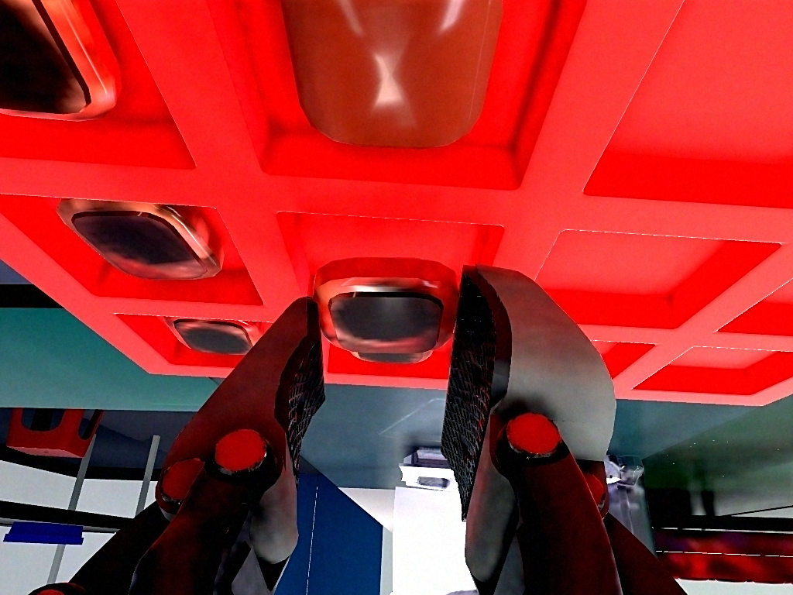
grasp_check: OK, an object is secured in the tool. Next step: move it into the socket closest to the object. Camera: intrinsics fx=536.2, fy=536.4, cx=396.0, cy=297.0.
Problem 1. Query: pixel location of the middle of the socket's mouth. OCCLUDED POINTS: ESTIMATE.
[390, 274]

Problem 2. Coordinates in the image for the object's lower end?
[387, 292]

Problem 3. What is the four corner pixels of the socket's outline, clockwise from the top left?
[274, 212], [509, 223], [472, 318], [304, 310]

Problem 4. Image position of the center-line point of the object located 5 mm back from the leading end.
[386, 311]

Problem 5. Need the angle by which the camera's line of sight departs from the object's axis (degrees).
62°

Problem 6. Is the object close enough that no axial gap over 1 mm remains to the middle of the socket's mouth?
no

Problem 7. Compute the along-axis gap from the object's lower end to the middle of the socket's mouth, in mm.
10 mm

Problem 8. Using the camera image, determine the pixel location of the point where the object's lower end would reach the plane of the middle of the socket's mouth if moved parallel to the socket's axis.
[389, 257]

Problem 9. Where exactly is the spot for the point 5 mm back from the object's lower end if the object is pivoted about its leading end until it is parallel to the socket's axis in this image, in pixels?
[386, 311]

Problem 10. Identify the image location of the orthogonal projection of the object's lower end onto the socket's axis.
[388, 307]

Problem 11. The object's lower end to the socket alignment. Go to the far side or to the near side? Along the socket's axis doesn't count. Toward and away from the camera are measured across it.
far side

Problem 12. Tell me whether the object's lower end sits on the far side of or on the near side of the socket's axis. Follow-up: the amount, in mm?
near side, 9 mm

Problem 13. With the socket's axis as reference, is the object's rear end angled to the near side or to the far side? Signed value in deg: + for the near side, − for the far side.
+2

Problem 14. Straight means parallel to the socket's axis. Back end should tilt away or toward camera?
away
